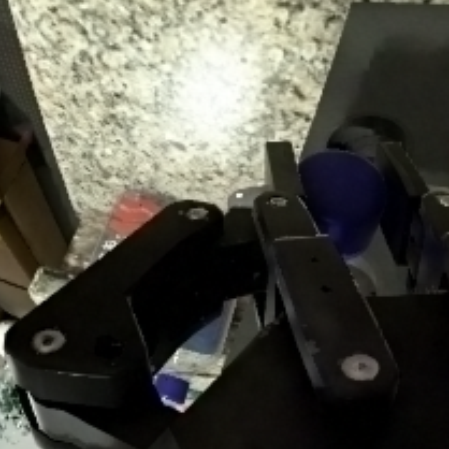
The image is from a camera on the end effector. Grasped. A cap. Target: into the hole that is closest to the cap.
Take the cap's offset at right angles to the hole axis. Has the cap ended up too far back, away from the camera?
Yes
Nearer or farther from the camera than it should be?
farther
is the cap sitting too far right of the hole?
yes
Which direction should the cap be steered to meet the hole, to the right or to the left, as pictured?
It should be steered to the left.
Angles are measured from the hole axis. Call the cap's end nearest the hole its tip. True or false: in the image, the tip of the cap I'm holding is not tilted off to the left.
False
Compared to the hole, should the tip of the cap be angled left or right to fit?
Right.
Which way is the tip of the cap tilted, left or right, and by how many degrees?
Left, 18 degrees
